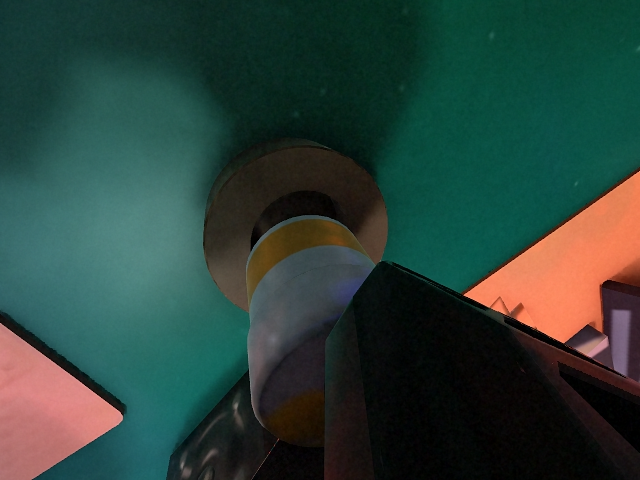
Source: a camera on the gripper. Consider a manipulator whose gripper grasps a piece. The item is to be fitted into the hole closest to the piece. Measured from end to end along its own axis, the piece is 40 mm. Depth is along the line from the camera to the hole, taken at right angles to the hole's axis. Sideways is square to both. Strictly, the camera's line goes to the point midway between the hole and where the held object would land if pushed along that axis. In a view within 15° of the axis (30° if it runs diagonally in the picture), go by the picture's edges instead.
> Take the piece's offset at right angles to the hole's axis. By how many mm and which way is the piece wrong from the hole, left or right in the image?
3 mm left
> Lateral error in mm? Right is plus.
-3 mm
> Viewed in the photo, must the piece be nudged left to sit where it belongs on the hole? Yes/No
No
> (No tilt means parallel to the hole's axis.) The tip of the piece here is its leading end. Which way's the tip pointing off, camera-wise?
Toward the camera.
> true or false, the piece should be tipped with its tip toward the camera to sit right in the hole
false
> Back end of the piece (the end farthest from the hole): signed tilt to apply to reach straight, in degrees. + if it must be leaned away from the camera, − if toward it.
-5°
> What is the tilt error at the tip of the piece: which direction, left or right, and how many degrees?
Right, 5°
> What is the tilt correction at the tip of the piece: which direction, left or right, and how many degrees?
Left, 5°
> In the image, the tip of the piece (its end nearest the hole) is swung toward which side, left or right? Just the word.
right
